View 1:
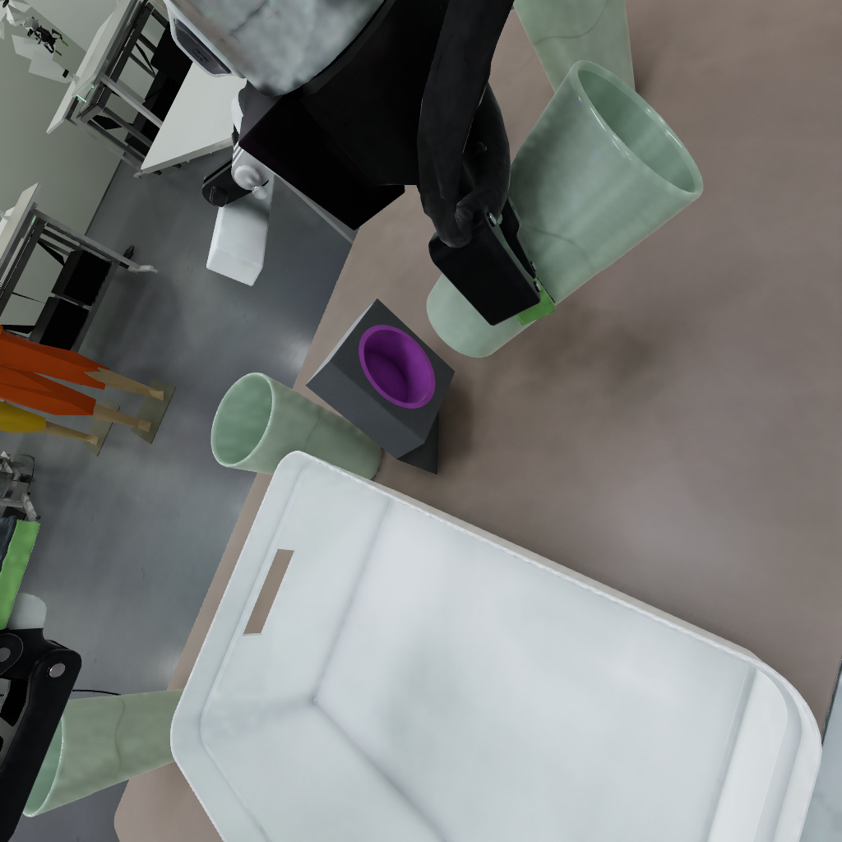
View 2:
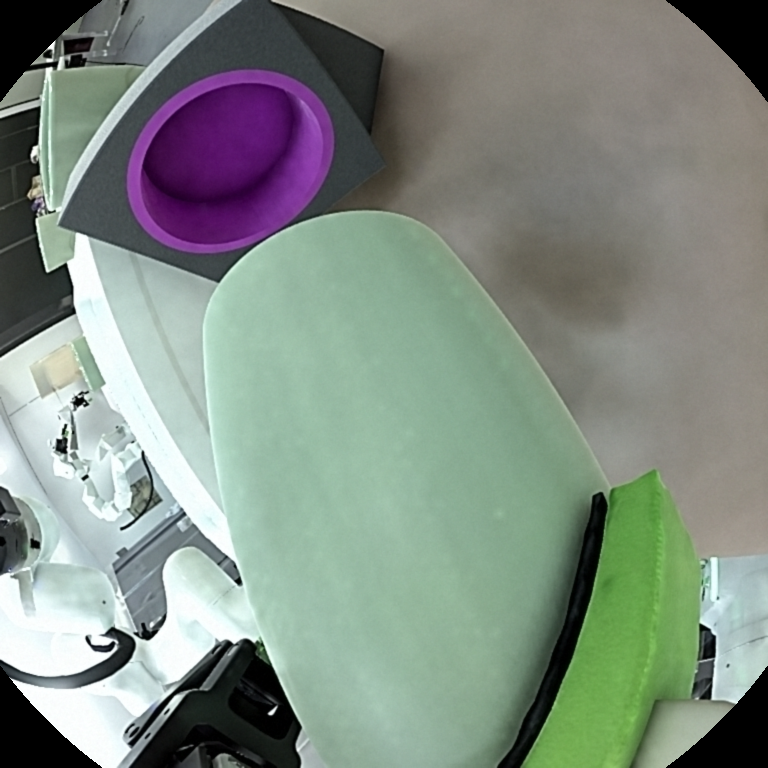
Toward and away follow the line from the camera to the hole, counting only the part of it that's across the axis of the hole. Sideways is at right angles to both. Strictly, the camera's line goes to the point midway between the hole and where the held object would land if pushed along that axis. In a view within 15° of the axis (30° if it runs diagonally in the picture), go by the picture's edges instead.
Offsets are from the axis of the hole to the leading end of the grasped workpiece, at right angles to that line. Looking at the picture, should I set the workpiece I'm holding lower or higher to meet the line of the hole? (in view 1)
higher

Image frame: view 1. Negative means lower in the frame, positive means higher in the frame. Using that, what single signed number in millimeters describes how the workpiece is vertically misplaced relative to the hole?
-4.5 mm

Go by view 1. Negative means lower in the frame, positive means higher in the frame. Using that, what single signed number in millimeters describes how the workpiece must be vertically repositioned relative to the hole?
+4.5 mm

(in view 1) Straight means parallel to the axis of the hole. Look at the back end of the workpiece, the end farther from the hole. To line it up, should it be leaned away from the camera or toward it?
Away

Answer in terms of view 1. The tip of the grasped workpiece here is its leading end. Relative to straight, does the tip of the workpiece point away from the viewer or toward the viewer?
away

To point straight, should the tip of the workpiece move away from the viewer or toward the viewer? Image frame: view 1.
toward

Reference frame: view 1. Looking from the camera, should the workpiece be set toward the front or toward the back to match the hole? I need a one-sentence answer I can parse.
It should be set toward the front.

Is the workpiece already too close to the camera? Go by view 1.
No

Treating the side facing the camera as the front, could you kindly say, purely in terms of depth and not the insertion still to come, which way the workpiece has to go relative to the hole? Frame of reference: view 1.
Toward the front

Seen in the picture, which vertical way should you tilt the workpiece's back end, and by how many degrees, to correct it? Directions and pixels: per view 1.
Down, 7°

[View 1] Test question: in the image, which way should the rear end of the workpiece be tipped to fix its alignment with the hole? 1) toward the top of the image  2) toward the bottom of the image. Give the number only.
2
